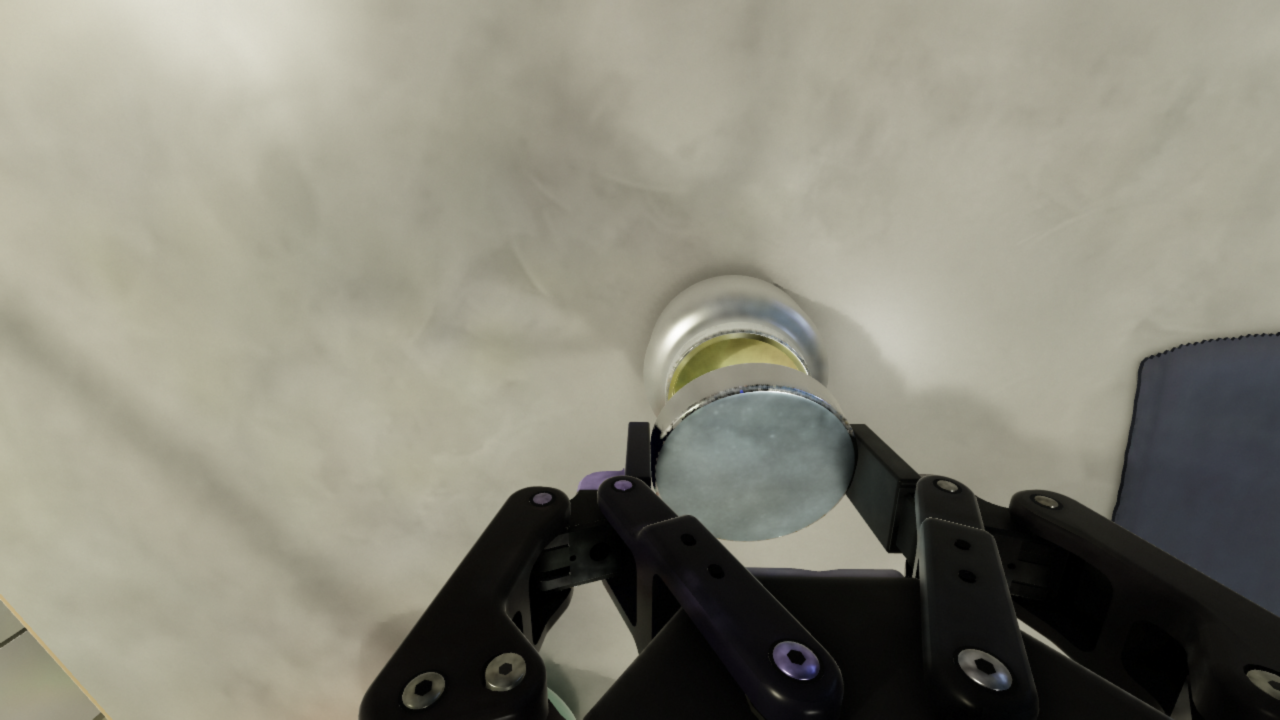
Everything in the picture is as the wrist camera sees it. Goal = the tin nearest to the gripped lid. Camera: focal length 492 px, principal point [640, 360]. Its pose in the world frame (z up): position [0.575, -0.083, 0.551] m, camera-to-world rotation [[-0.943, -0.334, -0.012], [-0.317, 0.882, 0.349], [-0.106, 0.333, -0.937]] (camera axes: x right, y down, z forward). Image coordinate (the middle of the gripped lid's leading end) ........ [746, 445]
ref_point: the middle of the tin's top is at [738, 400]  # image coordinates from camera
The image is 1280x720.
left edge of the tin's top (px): [666, 413]
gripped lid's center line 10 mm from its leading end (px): [751, 465]
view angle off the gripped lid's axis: 41°
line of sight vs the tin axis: 25°
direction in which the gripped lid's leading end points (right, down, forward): [0.02, -0.49, 0.87]
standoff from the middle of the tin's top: 35.6 mm
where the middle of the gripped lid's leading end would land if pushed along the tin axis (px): [737, 400]
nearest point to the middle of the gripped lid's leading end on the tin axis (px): [747, 444]
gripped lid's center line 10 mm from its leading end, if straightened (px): [749, 461]

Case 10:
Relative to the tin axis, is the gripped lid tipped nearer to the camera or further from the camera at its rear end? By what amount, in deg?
11° further

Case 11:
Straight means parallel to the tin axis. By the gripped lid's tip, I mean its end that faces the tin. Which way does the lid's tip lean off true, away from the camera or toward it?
Toward

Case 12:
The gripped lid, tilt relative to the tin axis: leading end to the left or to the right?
left

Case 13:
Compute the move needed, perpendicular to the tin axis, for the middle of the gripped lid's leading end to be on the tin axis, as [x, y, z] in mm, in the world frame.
[-0.3, -0.2, 0.0]

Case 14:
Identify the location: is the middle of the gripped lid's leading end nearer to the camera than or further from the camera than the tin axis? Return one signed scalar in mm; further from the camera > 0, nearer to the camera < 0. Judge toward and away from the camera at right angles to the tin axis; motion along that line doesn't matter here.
0.0

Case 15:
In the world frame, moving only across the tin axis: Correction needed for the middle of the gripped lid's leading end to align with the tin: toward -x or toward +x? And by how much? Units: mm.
0.3 mm -x

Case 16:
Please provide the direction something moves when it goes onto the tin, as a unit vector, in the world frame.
[0.00, 0.00, -1.00]
